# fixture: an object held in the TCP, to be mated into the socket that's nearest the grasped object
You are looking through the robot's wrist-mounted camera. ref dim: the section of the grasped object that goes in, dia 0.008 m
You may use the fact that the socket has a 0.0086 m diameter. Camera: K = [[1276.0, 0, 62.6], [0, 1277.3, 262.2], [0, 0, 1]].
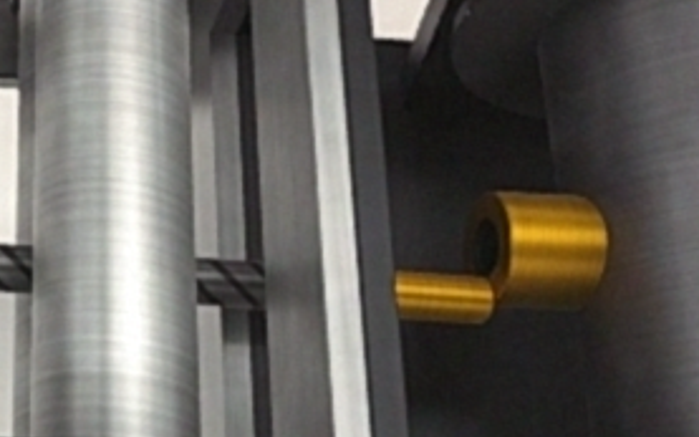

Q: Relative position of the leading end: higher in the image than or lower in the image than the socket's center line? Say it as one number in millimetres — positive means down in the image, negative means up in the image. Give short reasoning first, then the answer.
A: Leading end at [484, 300], socket at [486, 249]
Gap along the axis ≈ 0.5 mm
Pushed straight in, it lands at [487, 300]
Its miss has a component of 51.7 px down in the image
Scale that way ≈ 5.76 px/mm
Offset = 51.7 / 5.76 = 9.0 mm
So: 9.0
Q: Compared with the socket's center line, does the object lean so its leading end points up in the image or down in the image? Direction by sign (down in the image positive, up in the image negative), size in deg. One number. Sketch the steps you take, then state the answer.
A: Leading end at [484, 300]
30 mm back along its center line: [319, 289]
If it were straight, that would be at [315, 293]
The difference has a component of 4.3 px up in the image
At about 5.88 px/mm, that's 4.3 / 5.88 = 0.7 mm
Its rear end leans asin(0.7 / 30) = 1° that way, so its leading end points down in the image
So: 1
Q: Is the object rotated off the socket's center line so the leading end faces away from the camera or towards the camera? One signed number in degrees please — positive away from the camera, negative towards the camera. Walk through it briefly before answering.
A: Leading end at [484, 300]
30 mm back along its center line: [319, 289]
If it were straight, that would be at [315, 293]
The difference has a component of 3.9 px towards the camera
At about 1.7 px/mm, that's 3.9 / 1.7 = 2.3 mm
Its rear end leans asin(2.3 / 30) = 4° that way, so its leading end points away from the camera
So: 4
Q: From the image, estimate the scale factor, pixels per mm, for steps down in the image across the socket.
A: 5.7
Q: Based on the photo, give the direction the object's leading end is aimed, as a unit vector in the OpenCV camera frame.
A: [0.98, 0.07, 0.17]
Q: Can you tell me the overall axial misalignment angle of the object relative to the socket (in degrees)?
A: 5°
